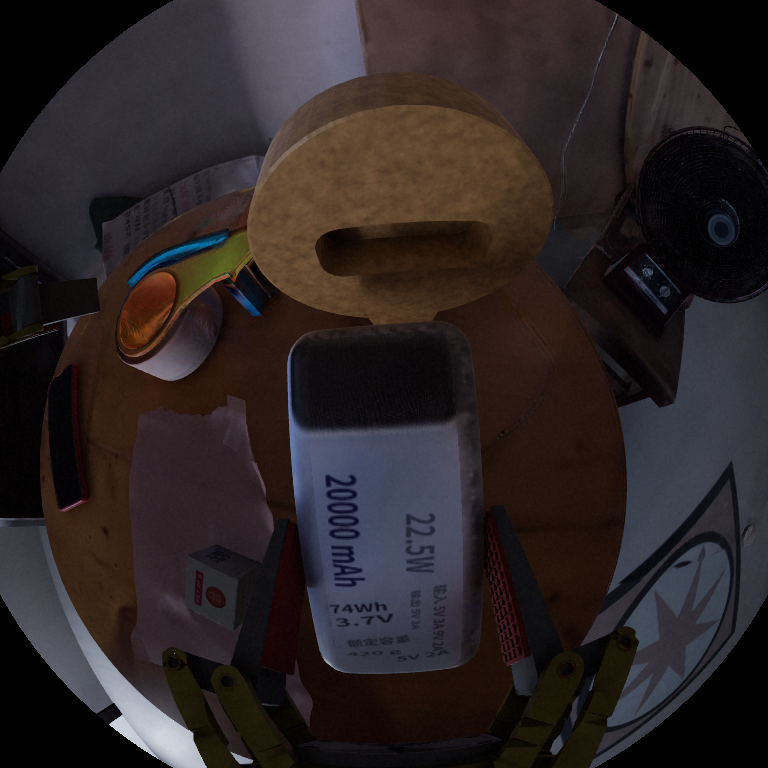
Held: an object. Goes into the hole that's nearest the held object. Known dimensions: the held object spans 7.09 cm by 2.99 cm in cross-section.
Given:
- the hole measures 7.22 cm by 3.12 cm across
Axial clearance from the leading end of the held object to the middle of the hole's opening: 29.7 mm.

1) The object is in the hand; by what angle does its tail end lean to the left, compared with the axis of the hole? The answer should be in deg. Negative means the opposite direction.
2
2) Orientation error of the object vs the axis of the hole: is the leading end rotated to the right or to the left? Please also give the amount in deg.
right, 2°
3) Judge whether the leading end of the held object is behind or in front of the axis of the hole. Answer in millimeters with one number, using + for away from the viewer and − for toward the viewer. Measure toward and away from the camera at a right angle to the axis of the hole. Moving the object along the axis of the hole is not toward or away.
13
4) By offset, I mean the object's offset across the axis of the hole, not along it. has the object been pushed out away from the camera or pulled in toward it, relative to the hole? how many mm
pushed out away from the camera, 13 mm
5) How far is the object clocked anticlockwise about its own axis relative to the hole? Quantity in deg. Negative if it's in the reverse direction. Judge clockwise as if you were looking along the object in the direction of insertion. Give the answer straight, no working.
0
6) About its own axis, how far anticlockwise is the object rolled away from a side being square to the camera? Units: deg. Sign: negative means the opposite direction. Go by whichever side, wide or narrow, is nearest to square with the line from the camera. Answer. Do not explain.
2
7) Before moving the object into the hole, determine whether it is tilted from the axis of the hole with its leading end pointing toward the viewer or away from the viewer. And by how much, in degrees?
toward, 7°
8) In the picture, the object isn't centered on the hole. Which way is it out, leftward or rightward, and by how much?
Leftward, 16 mm
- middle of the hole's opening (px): (405, 248)
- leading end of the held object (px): (377, 330)
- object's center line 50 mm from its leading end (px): (385, 457)
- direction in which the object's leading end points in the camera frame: [-0.07, -0.99, 0.14]
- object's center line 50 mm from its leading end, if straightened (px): (388, 457)
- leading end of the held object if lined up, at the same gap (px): (415, 311)
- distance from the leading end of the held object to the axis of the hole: 20 mm
